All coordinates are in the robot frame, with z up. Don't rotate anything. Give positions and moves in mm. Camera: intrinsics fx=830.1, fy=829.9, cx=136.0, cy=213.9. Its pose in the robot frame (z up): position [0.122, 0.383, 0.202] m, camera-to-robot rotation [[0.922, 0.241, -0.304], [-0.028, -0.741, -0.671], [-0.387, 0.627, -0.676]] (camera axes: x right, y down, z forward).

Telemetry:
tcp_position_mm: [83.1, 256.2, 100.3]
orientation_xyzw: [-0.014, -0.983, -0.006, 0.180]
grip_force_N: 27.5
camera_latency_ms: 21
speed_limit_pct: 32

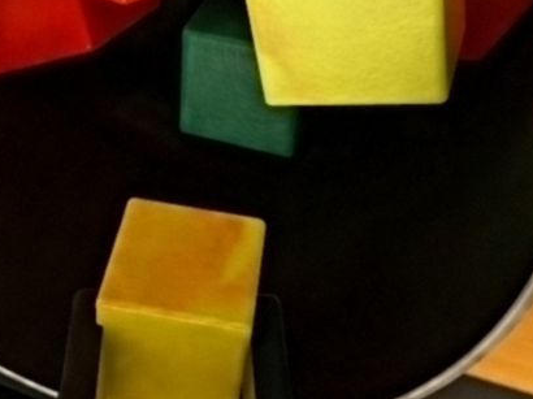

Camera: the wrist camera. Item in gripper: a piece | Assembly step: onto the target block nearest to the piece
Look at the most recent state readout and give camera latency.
21 ms
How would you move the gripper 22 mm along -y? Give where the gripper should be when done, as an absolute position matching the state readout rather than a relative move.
[83.1, 234.2, 100.3]
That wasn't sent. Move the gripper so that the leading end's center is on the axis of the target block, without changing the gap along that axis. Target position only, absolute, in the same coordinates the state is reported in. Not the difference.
[76.7, 267.7, 100.3]
